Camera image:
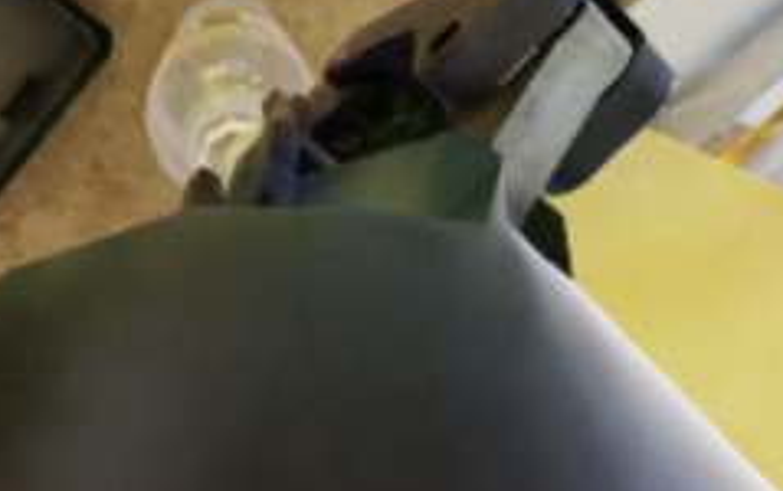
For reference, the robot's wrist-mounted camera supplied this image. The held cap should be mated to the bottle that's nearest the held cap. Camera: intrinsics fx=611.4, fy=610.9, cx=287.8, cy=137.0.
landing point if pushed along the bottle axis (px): (268, 164)
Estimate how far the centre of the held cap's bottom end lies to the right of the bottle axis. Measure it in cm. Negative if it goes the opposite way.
0.9
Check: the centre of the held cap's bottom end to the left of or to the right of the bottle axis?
right
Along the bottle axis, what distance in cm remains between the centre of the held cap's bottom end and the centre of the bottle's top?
Can't tell exactly at this size: probably 0.3 to 2.2 cm. A closer look would help.
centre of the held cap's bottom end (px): (270, 171)
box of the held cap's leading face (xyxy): [221, 124, 318, 215]
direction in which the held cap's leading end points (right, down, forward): [-0.11, -0.33, 0.94]
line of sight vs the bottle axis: 21°
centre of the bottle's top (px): (238, 162)
